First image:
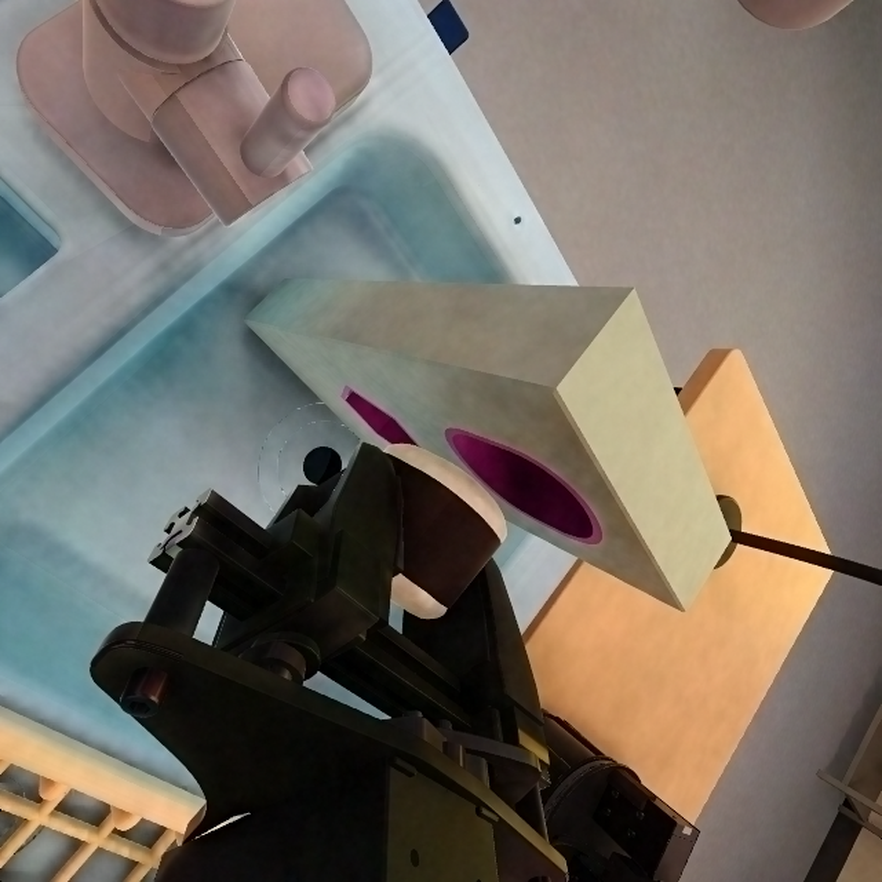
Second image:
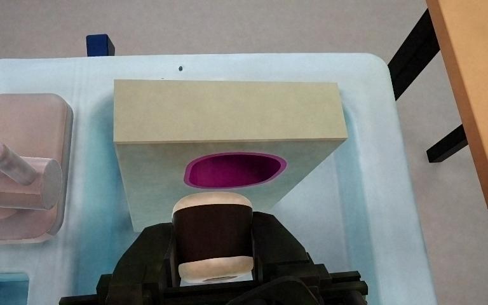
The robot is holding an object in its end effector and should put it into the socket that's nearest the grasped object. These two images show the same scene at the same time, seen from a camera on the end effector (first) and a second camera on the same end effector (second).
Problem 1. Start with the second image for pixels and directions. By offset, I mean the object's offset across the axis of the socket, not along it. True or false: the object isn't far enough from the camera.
False
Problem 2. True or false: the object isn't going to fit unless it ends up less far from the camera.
True
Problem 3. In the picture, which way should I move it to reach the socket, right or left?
right
